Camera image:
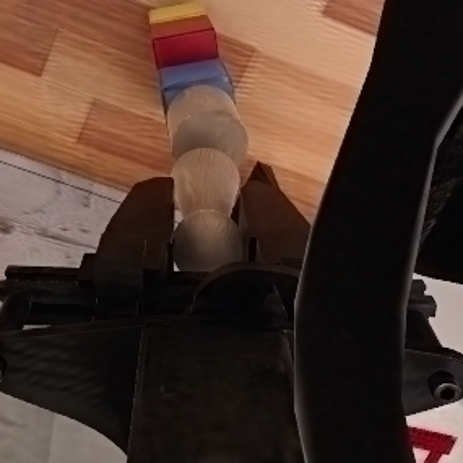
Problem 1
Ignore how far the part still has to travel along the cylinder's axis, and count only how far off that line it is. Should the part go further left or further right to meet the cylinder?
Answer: right
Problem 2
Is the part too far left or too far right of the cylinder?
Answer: left
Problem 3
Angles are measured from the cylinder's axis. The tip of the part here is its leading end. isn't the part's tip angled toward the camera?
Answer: no
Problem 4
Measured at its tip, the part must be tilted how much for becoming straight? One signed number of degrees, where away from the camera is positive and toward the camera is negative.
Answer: -7°
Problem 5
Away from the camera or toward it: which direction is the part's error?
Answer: Away from the camera.
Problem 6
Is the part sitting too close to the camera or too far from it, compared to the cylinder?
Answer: Too far
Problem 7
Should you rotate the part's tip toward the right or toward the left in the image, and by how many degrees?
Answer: Toward the left, 4°
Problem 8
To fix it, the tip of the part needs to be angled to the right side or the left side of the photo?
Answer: It needs to be angled to the left side.
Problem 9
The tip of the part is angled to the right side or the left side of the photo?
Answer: It is angled to the right side.
